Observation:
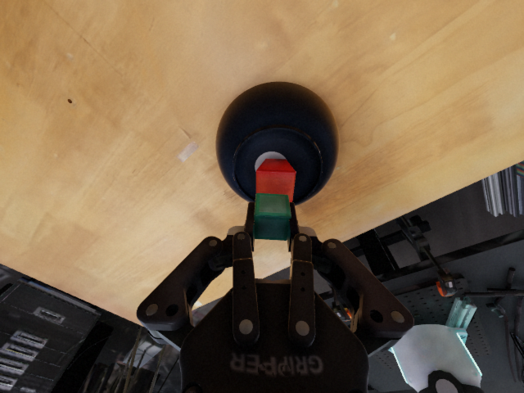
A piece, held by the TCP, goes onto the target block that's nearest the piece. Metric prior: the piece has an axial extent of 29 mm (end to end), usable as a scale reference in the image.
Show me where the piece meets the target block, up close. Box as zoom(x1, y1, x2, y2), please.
zoom(210, 150, 320, 260)
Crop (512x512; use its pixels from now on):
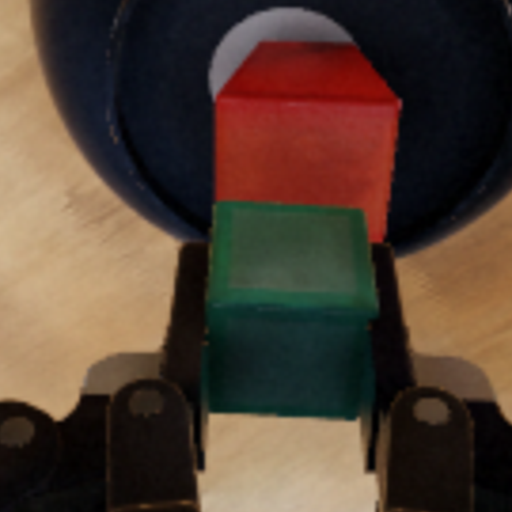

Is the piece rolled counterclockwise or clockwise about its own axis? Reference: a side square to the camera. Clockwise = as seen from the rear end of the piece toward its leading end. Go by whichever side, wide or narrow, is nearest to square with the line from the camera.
clockwise

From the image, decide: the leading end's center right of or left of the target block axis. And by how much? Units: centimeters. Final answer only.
0.38 cm left

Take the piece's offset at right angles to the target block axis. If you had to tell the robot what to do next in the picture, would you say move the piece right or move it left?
I'd say move it right.
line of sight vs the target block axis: 33 degrees
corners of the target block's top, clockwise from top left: (214, 96), (401, 102), (383, 246), (215, 239)
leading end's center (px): (284, 257)
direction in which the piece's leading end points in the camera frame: [0.02, -0.59, 0.81]

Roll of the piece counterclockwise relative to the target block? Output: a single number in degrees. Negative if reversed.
-2
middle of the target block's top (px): (303, 174)

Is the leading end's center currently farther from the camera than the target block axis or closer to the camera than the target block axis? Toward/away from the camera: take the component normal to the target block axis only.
closer

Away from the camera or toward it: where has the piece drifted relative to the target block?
Toward it
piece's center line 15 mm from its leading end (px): (285, 309)
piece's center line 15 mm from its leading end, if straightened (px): (283, 308)
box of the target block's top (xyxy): [214, 96, 401, 246]
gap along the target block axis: 3.41 cm
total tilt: 2 degrees
